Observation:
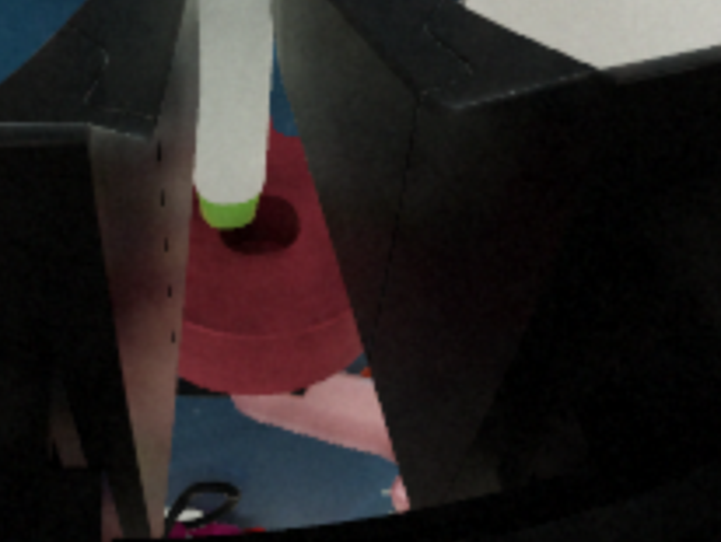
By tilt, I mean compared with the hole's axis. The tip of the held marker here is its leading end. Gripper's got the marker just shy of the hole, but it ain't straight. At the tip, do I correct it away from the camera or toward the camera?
Toward

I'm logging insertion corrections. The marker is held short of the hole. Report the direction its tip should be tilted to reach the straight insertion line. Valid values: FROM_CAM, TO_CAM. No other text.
TO_CAM

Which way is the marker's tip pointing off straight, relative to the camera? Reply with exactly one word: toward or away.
away

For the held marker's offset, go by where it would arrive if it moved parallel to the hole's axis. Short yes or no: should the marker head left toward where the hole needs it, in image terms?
No

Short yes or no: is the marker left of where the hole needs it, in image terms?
Yes

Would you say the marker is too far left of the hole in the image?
Yes
